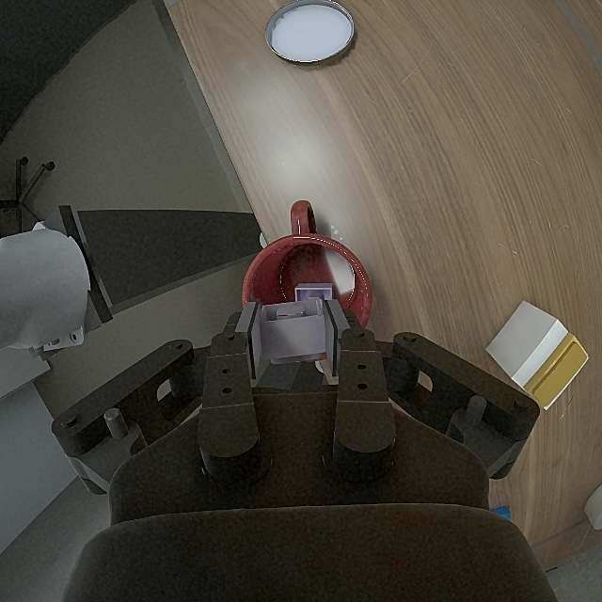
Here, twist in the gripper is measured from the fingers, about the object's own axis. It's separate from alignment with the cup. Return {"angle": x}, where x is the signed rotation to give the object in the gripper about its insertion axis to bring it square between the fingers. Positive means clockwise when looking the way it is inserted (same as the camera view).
{"angle": 5.8}
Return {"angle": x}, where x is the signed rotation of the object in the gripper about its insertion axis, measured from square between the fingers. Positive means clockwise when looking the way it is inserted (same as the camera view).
{"angle": -5.8}
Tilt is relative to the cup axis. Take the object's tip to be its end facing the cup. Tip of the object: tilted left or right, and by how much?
Left by 11.9°
